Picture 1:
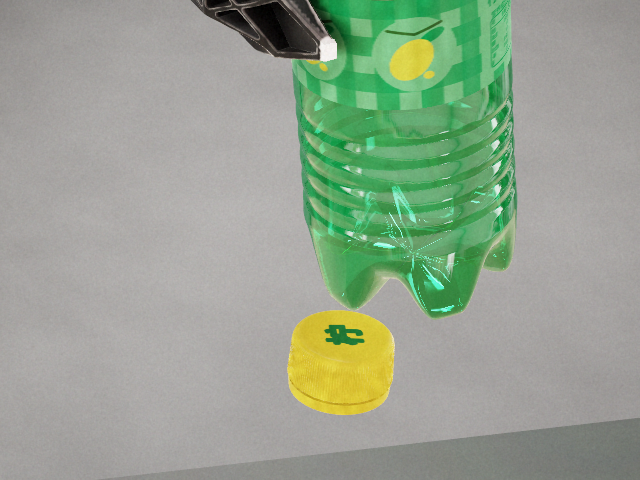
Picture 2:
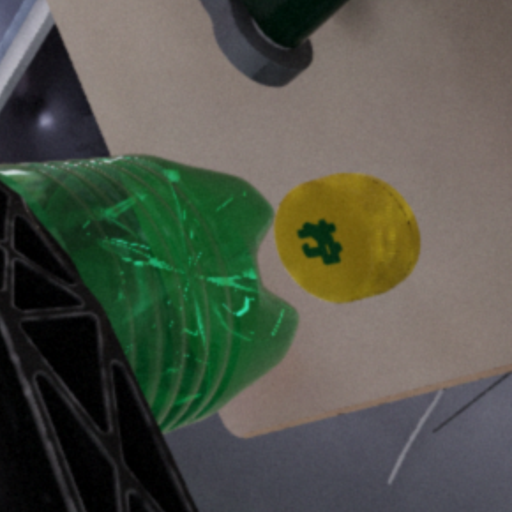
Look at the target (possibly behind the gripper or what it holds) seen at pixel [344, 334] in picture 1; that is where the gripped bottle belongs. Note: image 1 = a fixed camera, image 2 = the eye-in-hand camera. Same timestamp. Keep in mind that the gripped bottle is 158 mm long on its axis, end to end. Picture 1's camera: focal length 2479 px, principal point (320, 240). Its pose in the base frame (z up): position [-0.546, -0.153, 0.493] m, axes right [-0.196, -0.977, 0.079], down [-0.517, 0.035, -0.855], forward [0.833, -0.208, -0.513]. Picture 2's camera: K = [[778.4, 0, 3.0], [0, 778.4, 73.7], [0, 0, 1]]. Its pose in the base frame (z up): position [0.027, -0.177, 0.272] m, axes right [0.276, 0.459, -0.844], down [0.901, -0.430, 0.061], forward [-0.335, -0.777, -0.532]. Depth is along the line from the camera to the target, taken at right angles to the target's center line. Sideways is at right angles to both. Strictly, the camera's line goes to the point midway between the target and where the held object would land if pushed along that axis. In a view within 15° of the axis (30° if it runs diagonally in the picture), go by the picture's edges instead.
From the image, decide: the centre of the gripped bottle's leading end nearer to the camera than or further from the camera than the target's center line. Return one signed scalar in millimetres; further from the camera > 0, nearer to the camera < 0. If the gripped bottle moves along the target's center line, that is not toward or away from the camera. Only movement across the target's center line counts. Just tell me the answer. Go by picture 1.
3.3
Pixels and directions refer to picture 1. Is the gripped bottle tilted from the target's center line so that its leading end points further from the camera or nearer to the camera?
further
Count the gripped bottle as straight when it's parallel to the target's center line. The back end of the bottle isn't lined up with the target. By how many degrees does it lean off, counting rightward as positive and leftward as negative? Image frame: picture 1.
-9°
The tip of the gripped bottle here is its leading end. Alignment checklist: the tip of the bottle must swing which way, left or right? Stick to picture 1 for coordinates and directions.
left
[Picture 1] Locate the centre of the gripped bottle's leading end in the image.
(414, 270)
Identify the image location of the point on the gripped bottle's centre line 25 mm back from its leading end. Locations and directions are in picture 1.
(409, 194)
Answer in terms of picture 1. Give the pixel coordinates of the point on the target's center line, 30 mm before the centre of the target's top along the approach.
(353, 244)
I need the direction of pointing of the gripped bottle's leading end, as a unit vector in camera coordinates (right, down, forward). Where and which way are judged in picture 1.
[0.07, 0.83, 0.55]
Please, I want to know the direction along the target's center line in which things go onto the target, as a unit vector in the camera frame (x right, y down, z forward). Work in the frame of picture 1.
[-0.08, 0.86, 0.51]
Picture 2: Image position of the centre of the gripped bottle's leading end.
(203, 271)
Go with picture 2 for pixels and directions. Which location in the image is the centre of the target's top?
(319, 242)
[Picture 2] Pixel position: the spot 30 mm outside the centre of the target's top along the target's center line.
(233, 266)
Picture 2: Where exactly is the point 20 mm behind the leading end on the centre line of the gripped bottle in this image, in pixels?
(150, 283)
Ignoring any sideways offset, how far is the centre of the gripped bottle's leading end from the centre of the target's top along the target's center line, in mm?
21.7 mm
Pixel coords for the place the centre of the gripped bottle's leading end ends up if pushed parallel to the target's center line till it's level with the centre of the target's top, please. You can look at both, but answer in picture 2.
(263, 254)
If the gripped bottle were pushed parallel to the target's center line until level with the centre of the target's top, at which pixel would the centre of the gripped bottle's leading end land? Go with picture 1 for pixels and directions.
(407, 335)
